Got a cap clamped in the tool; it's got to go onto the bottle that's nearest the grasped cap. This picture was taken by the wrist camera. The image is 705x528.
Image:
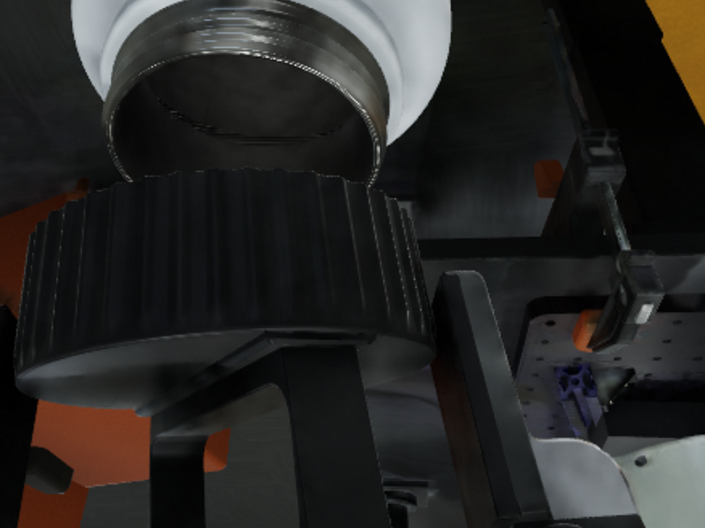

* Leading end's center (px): (225, 247)
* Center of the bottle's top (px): (242, 156)
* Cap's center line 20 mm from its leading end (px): (229, 359)
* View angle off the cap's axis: 70 degrees
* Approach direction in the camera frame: [0.08, -0.73, 0.67]
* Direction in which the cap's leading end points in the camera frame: [-0.07, -0.88, 0.47]
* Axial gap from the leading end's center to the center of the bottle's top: 22.9 mm
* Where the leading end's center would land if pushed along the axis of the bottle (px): (239, 154)
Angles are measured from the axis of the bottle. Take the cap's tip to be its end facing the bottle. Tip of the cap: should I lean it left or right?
Right.
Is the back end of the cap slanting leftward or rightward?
It slants rightward.
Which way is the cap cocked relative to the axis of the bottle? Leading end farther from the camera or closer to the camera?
Closer
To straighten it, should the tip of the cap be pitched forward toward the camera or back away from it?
The tip should be pitched back away from the camera.
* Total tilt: 17 degrees
